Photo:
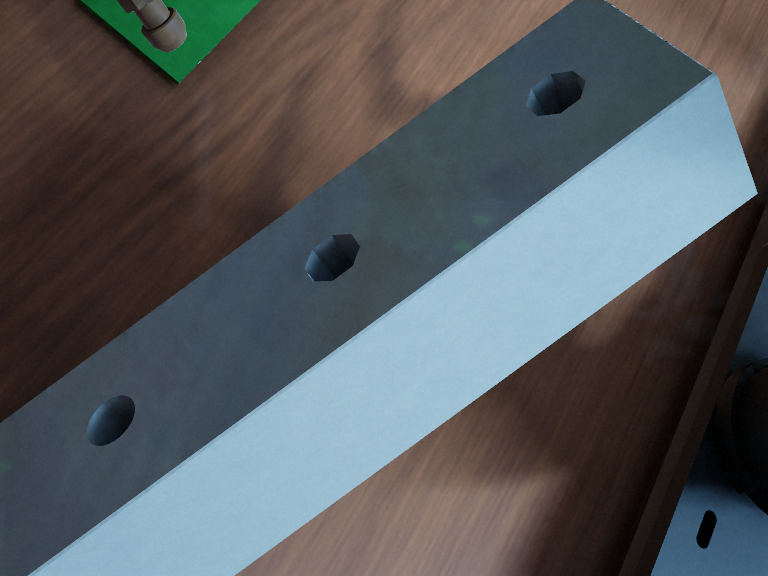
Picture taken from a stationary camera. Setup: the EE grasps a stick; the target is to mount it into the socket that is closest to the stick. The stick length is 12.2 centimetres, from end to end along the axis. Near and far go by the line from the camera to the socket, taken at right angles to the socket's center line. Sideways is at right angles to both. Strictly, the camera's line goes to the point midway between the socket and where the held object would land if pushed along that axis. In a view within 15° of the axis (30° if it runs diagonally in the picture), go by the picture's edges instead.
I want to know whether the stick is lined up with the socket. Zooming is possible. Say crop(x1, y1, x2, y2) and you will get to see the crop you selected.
crop(10, 0, 410, 400)
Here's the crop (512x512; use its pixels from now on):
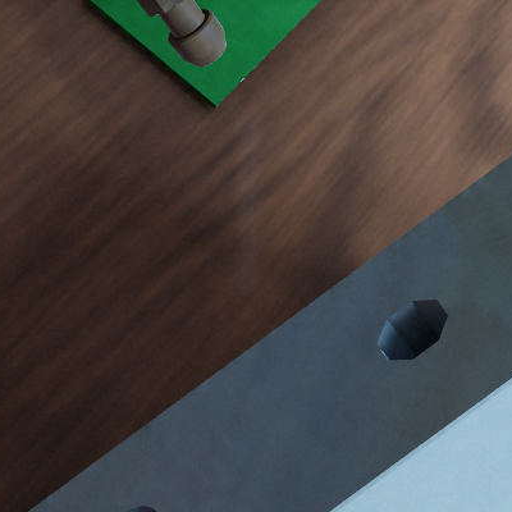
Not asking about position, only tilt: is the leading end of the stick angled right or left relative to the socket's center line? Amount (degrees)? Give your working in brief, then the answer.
Leading end at (211, 55)
10 mm back along its center line: (173, 4)
If it were straight, that would be at (172, 6)
The difference has a component of 2.0 px right
At about 6.65 px/mm, that's 2.0 / 6.65 = 0.3 mm
Its back end leans asin(0.3 / 10) = 2° that way, so its leading end points left
=> Left, 2°
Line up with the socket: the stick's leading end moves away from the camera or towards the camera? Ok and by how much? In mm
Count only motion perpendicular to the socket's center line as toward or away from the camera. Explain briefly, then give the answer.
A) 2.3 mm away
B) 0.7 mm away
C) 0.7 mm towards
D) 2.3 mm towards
Leading end at (211, 55), socket at (412, 329)
Gap along the axis ≈ 66.1 mm
Pushed straight in, it lands at (415, 317)
Its miss has a component of 7.8 px away from the camera
Scale that way ≈ 3.4 px/mm
Offset = 7.8 / 3.4 = 2.3 mm
=> D
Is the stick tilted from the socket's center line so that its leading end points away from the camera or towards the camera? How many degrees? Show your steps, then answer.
If it were straight, the stick would be seen about 64° from end-on
It's seen about 67° from end-on
Its back end leans 67 - 64 = 3° away from the camera, so its leading end points towards the camera
=> Towards, 3°
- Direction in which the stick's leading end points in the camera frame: [0.44, 0.63, 0.63]
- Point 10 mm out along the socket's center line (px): (385, 296)
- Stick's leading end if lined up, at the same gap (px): (205, 68)
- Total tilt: 3°
